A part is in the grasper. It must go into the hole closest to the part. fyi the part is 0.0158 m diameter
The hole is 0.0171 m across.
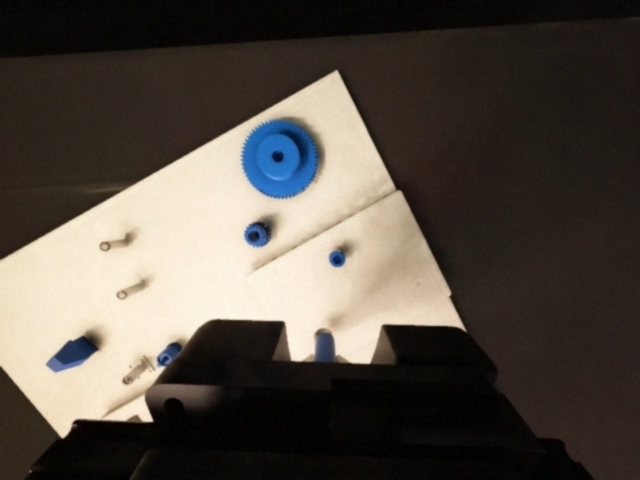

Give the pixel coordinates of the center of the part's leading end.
(325, 341)

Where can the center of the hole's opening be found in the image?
(323, 337)

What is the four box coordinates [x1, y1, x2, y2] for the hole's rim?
[314, 328, 333, 346]

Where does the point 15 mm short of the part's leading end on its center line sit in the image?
(325, 353)

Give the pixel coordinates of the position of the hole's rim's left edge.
(313, 338)

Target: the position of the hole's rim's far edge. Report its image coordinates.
(324, 346)

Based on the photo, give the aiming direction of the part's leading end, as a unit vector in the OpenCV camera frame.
[0.02, -0.11, 0.99]

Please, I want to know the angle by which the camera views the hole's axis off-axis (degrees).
31°

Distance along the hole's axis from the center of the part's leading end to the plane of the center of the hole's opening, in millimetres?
14 mm

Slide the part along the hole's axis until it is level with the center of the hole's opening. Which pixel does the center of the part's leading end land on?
(323, 332)

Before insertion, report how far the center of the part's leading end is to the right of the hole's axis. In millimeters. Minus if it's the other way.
+1

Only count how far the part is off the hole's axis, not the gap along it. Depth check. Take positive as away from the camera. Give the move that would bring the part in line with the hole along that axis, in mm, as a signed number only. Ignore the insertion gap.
+5

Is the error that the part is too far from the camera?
No

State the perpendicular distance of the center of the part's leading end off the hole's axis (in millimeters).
5 mm
